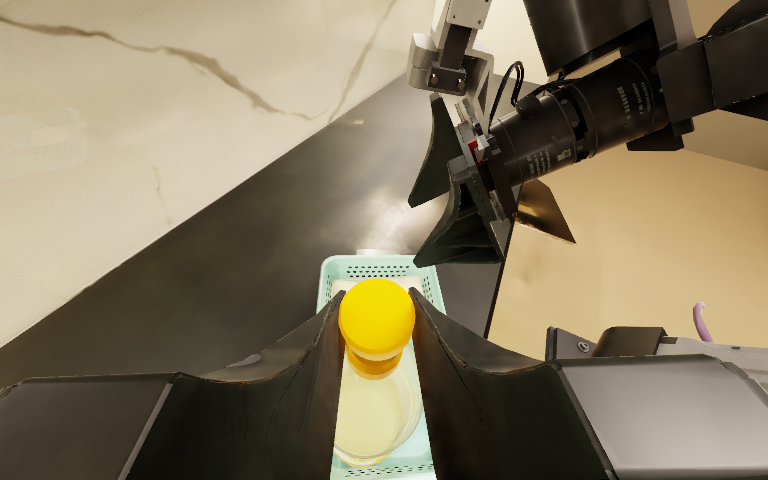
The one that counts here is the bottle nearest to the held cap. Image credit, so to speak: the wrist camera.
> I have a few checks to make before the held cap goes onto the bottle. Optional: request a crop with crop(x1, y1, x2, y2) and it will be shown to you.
crop(290, 270, 420, 400)
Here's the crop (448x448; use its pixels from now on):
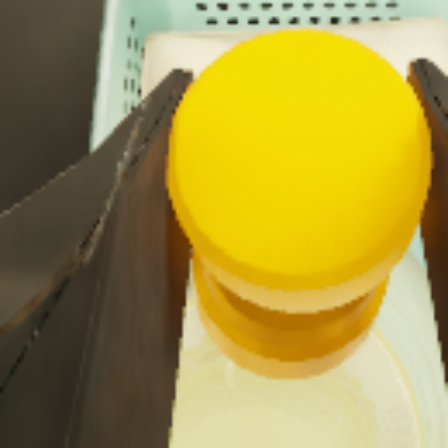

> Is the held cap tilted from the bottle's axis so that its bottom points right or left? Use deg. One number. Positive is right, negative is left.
+4

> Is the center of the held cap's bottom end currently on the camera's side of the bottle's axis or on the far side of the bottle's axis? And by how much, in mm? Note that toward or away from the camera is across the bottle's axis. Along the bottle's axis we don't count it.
0.2 mm to the camera's side

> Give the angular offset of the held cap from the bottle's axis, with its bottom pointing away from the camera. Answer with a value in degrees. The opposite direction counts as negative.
+9
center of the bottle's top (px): (294, 237)
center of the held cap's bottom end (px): (302, 183)
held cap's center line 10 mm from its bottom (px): (299, 159)
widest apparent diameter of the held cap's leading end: 245 px
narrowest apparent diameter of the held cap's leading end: 240 px
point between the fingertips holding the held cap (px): (298, 54)
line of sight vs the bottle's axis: 22 degrees
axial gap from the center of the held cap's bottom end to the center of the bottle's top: 19.0 mm
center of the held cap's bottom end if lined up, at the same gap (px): (302, 181)
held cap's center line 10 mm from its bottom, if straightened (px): (307, 148)
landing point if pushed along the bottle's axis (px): (293, 238)
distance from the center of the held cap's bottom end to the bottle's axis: 0.2 mm
